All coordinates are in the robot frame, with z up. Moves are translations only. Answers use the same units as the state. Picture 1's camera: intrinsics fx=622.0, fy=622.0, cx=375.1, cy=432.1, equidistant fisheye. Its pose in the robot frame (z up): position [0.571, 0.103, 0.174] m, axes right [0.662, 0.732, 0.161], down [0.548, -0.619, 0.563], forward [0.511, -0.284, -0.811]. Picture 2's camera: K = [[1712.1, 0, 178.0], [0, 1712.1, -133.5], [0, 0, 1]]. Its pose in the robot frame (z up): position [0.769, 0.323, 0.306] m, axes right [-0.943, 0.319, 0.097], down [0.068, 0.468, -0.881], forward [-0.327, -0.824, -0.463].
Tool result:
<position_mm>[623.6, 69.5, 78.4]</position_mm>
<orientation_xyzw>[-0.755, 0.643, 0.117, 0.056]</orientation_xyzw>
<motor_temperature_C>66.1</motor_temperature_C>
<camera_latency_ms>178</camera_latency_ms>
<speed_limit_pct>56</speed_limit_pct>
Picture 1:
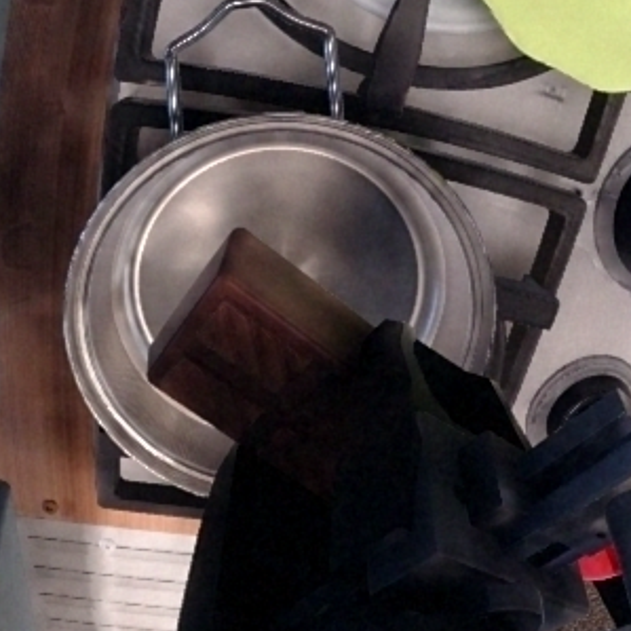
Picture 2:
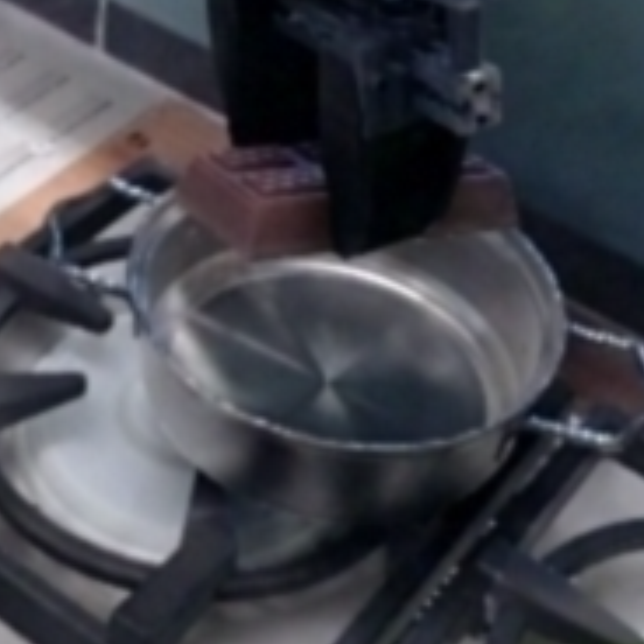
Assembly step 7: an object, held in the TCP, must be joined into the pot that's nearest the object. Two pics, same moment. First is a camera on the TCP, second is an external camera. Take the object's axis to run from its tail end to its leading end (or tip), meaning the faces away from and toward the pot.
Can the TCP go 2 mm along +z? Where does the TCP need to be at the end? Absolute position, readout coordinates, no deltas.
[623.6, 69.5, 80.4]
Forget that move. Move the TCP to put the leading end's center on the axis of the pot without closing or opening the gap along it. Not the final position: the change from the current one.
[-7.1, -7.4, 0.0]
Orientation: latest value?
[-0.755, 0.643, 0.117, 0.056]
